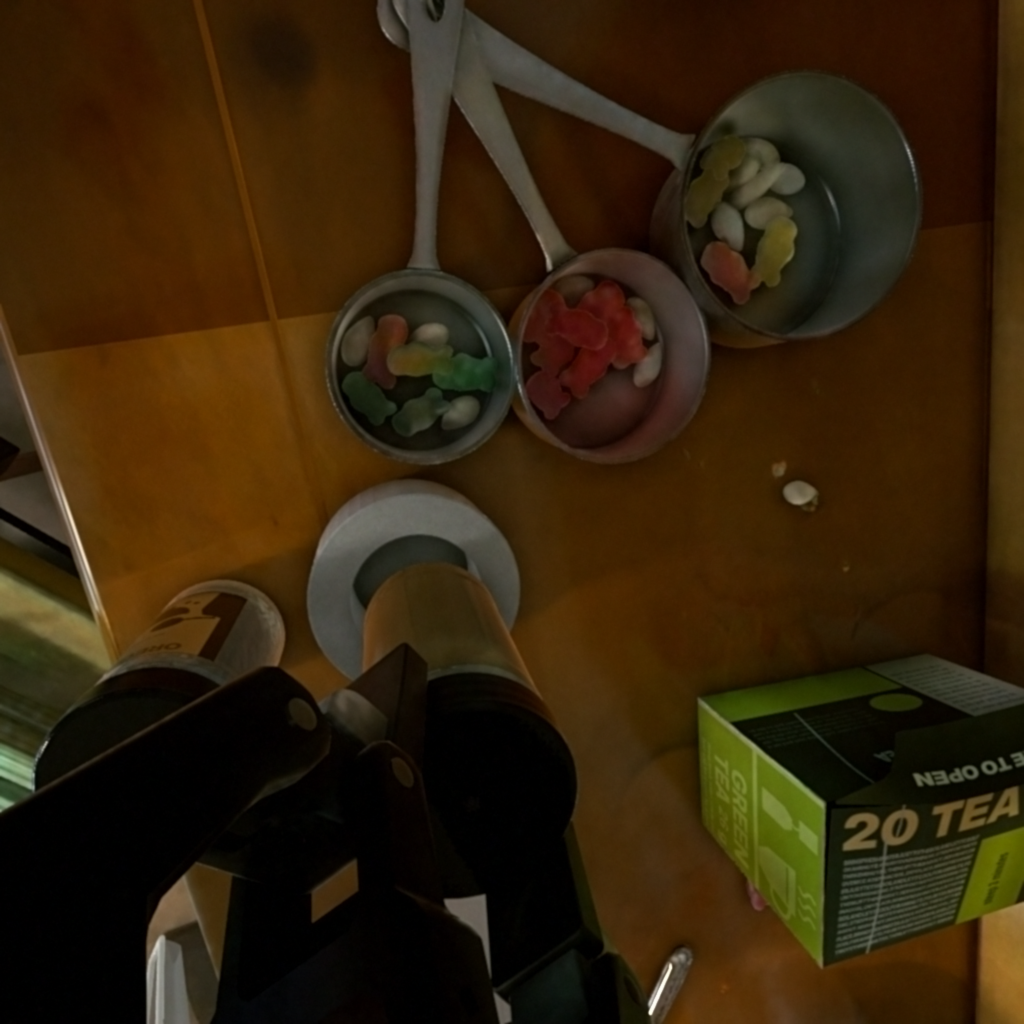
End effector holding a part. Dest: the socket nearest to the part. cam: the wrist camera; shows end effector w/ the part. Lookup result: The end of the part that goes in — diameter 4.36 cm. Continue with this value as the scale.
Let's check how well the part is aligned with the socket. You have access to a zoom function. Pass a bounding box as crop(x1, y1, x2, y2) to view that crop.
crop(230, 460, 710, 940)
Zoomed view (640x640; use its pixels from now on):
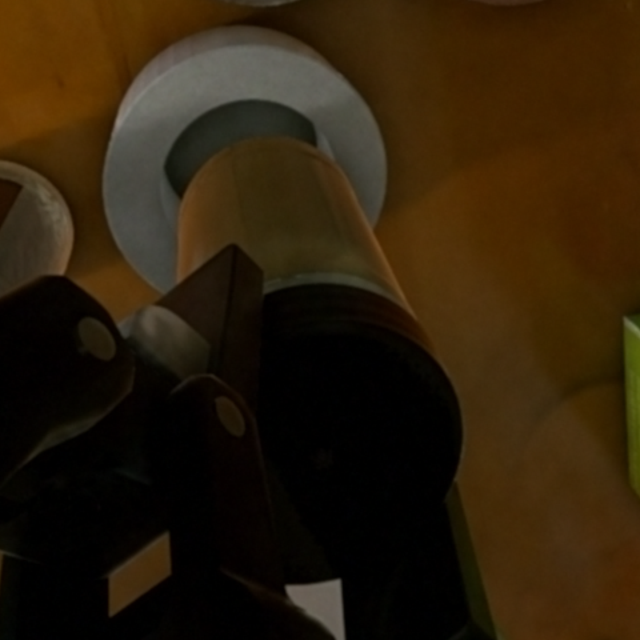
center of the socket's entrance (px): (250, 184)
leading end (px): (268, 216)
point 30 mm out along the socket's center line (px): (262, 228)
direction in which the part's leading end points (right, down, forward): [-0.21, -0.23, 0.95]
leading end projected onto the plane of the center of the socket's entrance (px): (266, 210)
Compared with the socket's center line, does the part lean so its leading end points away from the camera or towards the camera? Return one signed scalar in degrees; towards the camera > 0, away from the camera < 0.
2
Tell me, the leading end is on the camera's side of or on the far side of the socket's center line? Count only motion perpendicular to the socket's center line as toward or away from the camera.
far side
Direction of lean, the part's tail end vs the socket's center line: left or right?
left
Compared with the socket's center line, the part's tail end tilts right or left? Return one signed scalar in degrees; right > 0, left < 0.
-2
